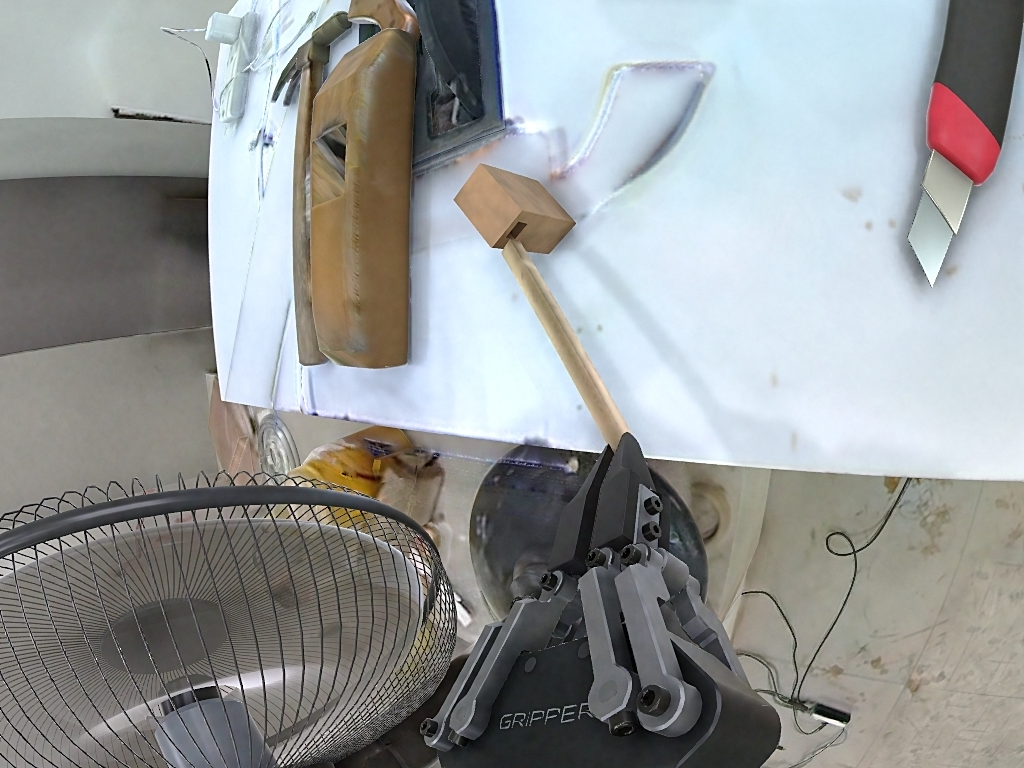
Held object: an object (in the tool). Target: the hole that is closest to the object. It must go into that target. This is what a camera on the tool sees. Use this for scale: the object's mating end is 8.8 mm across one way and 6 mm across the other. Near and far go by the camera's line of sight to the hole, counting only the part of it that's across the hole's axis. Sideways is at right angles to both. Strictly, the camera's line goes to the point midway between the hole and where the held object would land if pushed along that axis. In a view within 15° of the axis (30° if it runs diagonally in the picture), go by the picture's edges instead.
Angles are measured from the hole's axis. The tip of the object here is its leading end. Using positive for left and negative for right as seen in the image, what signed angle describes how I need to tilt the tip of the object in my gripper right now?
6°

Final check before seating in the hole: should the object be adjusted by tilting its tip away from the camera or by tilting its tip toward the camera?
It should be adjusted by tilting its tip 8° toward the camera.

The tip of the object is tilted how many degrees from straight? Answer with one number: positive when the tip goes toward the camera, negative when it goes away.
-8°

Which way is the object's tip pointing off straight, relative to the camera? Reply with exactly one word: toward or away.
away

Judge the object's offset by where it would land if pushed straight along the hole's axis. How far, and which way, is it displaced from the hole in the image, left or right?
7.0 mm left

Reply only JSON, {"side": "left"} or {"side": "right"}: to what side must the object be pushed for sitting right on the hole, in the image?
{"side": "right"}
